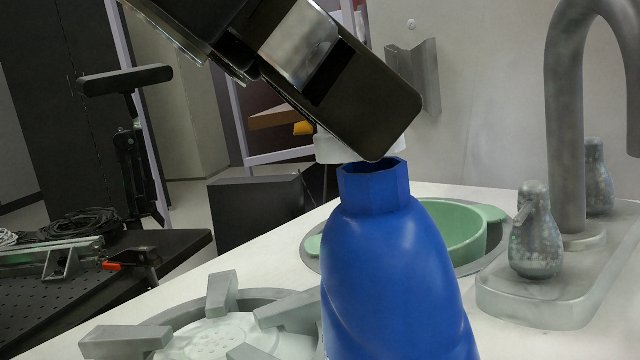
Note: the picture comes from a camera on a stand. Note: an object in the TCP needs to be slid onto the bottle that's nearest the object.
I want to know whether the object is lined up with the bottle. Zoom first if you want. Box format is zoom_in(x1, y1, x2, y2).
zoom_in(300, 100, 470, 270)
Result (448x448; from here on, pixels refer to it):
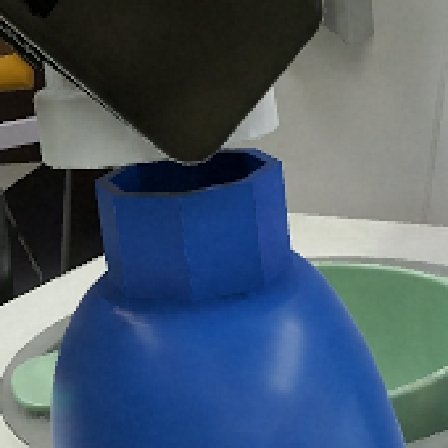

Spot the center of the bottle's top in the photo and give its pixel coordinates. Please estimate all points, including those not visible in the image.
[186, 171]

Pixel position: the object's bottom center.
[160, 146]

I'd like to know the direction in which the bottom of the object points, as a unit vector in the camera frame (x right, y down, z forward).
[0.17, 0.97, 0.15]

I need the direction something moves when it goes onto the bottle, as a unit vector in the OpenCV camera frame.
[0.15, 0.95, 0.26]

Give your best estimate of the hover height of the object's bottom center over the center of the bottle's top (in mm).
3 mm

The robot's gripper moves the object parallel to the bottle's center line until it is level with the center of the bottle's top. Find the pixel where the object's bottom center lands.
[164, 174]

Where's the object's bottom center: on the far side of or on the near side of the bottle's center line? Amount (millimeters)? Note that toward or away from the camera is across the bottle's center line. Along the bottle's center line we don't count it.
0 mm

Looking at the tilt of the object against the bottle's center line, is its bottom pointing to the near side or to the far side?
Near side

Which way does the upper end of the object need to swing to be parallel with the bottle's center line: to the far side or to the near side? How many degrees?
Near side, 6°

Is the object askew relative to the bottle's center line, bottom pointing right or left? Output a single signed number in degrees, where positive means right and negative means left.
2

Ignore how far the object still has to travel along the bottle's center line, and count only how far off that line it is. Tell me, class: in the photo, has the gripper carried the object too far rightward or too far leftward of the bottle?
It has carried it too far leftward.
